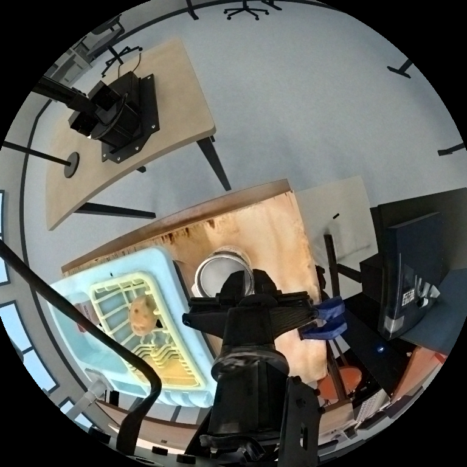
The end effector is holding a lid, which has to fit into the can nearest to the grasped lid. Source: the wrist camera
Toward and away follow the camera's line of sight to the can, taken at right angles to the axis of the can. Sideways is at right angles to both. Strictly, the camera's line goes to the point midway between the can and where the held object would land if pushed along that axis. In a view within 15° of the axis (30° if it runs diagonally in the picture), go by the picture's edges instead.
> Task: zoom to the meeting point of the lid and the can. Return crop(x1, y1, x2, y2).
crop(160, 220, 260, 320)
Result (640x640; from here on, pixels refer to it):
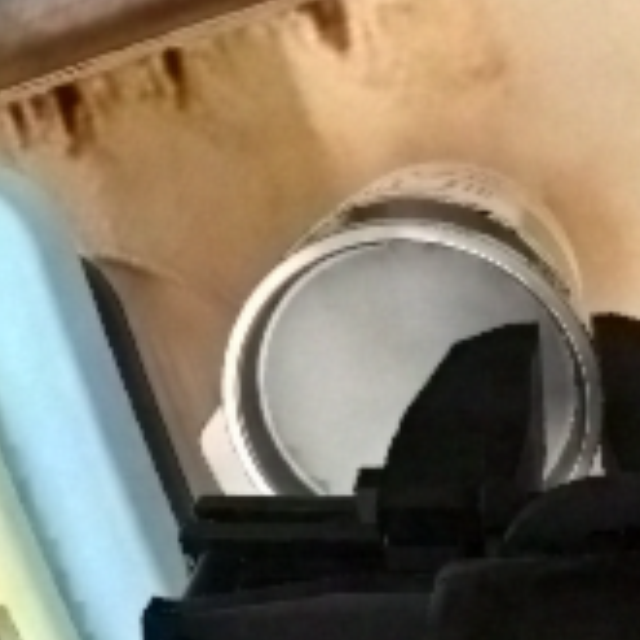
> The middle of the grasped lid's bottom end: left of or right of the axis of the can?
Right
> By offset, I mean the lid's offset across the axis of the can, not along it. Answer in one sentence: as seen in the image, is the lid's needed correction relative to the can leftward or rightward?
Its needed correction is leftward.
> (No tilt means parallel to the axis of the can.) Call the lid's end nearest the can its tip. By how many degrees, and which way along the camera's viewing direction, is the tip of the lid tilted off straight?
5° toward the camera
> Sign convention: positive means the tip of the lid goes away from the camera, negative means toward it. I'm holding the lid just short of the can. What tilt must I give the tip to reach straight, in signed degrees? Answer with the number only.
5
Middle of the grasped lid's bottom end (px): (415, 388)
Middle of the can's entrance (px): (416, 359)
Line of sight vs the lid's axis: 24°
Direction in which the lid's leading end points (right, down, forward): [0.08, -0.12, 0.99]
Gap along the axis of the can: 12 mm
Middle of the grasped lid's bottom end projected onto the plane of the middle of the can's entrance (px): (424, 368)
